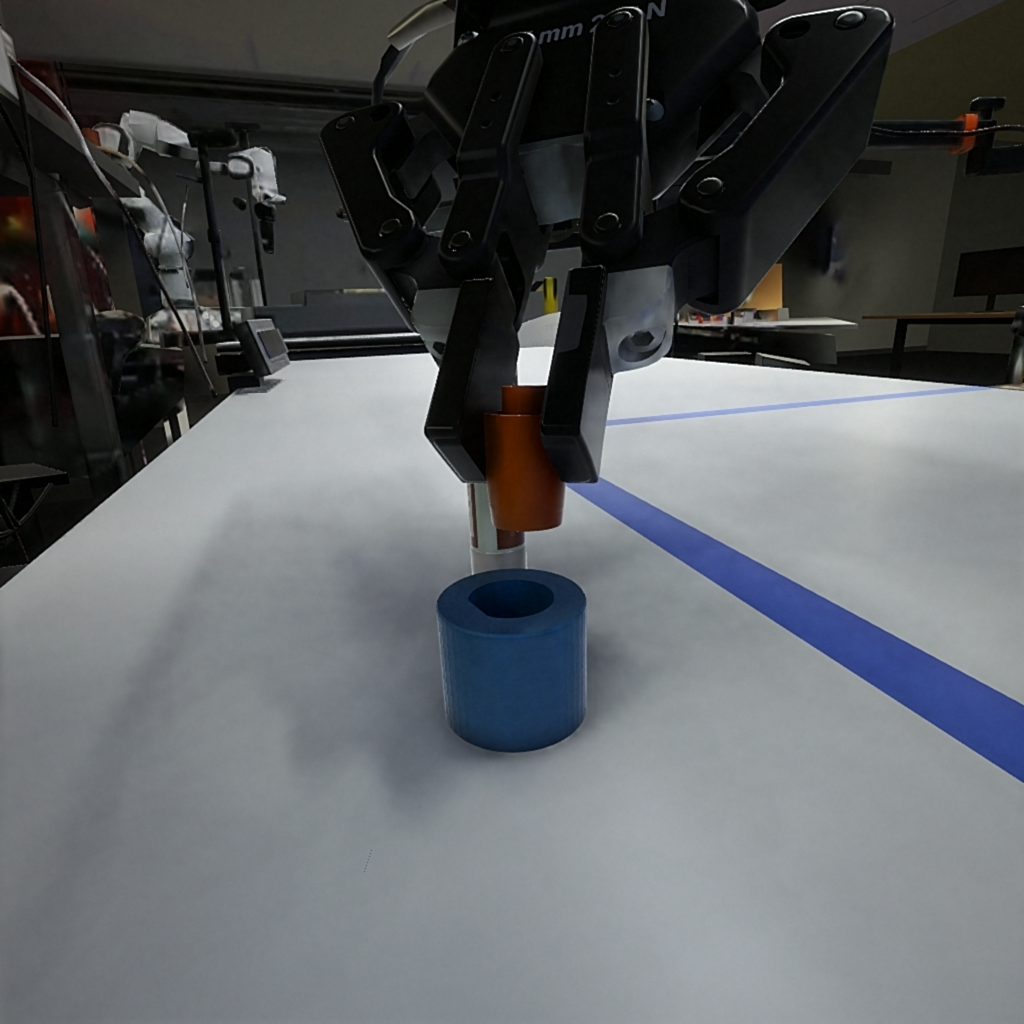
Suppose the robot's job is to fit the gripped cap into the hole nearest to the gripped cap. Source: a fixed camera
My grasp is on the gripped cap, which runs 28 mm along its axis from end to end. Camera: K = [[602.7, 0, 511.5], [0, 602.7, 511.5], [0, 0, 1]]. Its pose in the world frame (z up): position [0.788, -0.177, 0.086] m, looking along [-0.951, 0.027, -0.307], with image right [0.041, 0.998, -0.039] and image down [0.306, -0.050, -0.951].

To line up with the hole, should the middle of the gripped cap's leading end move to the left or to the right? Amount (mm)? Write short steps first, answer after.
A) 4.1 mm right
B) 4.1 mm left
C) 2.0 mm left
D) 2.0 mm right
Bottom at (527, 522), hole at (511, 597)
Gap along the axis ≈ 17.2 mm
Pushed straight in, it lands at (529, 597)
Its miss has a component of 18.7 px to the right
Scale that way ≈ 4.56 px/mm
Offset = 18.7 / 4.56 = 4.1 mm
Final answer: B
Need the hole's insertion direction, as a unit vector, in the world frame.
[0.00, 0.00, -1.00]
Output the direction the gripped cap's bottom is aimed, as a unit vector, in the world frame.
[0.08, -0.02, -1.00]
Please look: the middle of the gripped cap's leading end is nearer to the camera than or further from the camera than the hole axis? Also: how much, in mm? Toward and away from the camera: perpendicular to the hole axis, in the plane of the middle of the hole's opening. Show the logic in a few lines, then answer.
Bottom at (527, 522), hole at (511, 597)
Gap along the axis ≈ 17.2 mm
Pushed straight in, it lands at (529, 597)
Its miss has a component of 0.4 px nearer to the camera
Scale that way ≈ 2.02 px/mm
Offset = 0.4 / 2.02 = 0.2 mm
Final answer: Nearer, 0.2 mm
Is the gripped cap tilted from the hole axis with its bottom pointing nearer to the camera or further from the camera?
Nearer
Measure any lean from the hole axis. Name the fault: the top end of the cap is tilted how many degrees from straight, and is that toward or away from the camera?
5 degrees away from the camera
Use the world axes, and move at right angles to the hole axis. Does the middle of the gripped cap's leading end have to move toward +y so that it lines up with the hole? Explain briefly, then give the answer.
Move to the right ≈ -4.1 mm, along [0.04, 1.00, 0.00]
Move further from the camera ≈ 0.2 mm, along [-1.00, 0.04, 0.00]
y: -4.1 × 1.0 + 0.2 × 0.04 = -4.1 mm
Final answer: No
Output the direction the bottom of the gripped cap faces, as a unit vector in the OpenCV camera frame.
[0.03, 0.97, 0.23]
